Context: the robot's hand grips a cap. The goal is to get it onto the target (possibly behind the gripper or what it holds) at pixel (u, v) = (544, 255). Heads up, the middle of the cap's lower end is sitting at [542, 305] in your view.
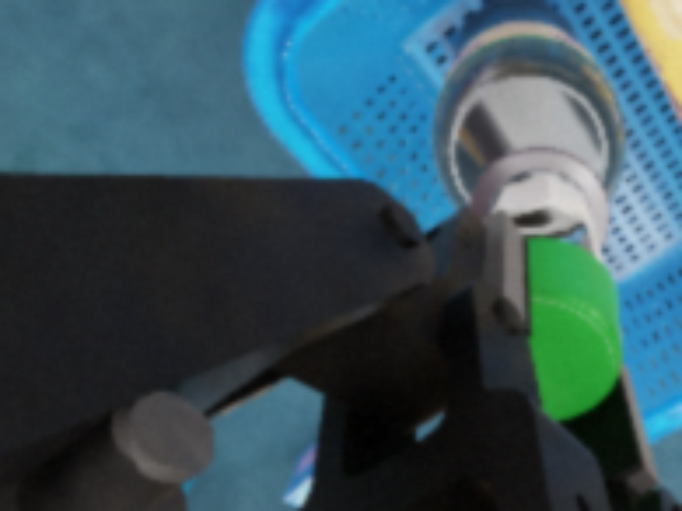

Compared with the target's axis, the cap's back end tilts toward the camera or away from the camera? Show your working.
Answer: Leading end at [542, 305]
10 mm back along its center line: [539, 334]
If it were straight, that would be at [545, 331]
The difference has a component of 3.0 px away from the camera
At about 4.47 px/mm, that's 3.0 / 4.47 = 0.7 mm
Its back end leans asin(0.7 / 10) = 4° that way, so its leading end points toward the camera
Answer: away

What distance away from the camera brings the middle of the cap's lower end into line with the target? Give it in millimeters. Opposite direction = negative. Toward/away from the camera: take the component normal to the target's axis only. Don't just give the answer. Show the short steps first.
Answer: Leading end at [542, 305], target at [544, 255]
Gap along the axis ≈ 12.0 mm
Pushed straight on, it lands at [539, 278]
Its miss has a component of 21.6 px away from the camera
Scale that way ≈ 4.2 px/mm
Offset = 21.6 / 4.2 = 5.1 mm
Answer: -5.1

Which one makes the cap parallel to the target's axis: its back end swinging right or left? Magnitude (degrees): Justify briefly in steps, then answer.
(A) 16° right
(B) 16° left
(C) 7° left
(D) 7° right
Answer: Leading end at [542, 305]
10 mm back along its center line: [539, 334]
If it were straight, that would be at [545, 331]
The difference has a component of 6.2 px left
At about 5.27 px/mm, that's 6.2 / 5.27 = 1.2 mm
Its back end leans asin(1.2 / 10) = 7° that way, so its leading end points right
Answer: D

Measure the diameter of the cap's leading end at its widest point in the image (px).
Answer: 151 px

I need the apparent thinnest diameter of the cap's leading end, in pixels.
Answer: 126 px

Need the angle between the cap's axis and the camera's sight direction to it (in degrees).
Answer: 34°

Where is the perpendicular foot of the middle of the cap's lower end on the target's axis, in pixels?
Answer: [548, 281]

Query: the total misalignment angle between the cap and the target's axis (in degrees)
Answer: 8°
